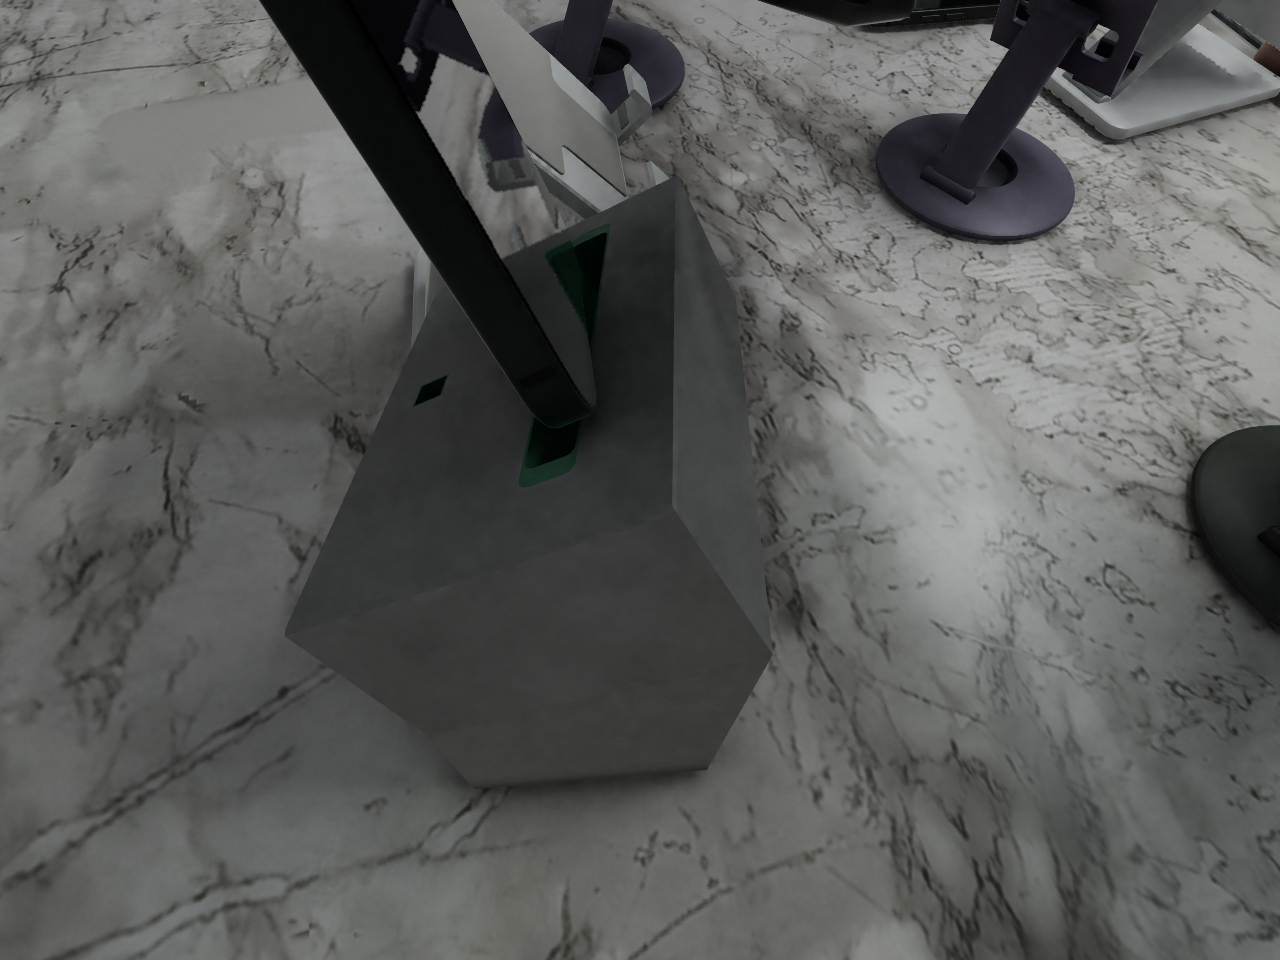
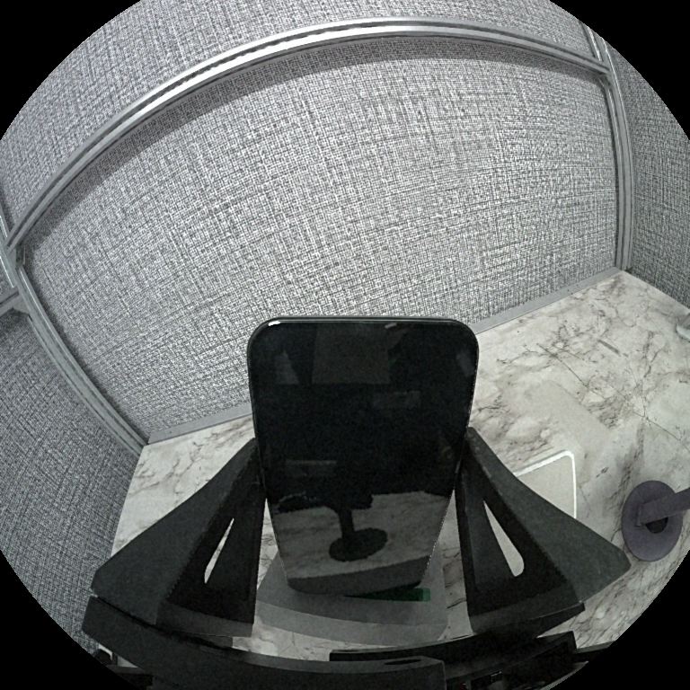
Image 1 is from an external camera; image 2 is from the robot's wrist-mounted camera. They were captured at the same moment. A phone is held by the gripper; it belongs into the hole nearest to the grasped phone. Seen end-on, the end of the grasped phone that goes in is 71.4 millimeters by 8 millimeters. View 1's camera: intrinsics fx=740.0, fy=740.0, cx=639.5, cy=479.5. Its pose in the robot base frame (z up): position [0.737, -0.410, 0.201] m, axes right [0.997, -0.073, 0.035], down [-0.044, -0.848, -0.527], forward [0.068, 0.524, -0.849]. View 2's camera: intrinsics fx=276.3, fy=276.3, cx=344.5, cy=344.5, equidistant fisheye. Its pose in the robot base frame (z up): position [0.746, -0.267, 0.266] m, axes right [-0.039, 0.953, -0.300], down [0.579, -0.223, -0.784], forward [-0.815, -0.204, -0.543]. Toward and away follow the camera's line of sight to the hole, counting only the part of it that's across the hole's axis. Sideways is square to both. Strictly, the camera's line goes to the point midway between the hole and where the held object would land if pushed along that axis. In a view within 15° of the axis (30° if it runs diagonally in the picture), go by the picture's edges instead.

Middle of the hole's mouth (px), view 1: [572, 329]
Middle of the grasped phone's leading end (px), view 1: [570, 332]
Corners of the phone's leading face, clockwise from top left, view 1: [546, 272], [579, 257], [602, 417], [557, 436]
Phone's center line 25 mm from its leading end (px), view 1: [501, 210]
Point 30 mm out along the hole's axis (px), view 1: [478, 186]
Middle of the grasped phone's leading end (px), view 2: [354, 590]
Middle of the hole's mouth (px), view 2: [358, 591]
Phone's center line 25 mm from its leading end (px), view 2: [356, 569]
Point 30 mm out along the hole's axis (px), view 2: [360, 562]
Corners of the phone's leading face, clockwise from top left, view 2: [301, 583], [406, 581], [408, 592], [300, 594]
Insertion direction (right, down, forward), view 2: [-0.01, 0.99, 0.14]
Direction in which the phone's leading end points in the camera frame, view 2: [-0.01, 0.98, 0.20]
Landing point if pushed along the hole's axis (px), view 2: [354, 591]
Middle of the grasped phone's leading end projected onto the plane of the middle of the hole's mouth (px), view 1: [571, 335]

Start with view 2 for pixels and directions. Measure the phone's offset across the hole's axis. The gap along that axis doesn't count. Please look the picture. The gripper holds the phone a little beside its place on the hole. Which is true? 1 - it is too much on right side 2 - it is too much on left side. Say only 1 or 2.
2

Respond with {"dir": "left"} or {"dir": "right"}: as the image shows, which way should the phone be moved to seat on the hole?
{"dir": "right"}

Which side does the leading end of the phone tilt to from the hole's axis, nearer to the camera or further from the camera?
Further

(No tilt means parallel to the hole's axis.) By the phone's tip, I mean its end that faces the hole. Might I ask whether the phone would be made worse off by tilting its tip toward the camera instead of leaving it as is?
No

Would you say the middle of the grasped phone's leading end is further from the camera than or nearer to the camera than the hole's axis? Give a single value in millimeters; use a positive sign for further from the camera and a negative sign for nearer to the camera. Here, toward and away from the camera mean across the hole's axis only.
+0.1

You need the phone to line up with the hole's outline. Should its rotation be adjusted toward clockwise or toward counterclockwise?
It should be adjusted toward clockwise.

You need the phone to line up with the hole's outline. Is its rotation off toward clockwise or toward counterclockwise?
It's off toward counterclockwise.

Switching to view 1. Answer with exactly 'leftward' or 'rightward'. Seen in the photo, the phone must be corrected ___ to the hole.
rightward
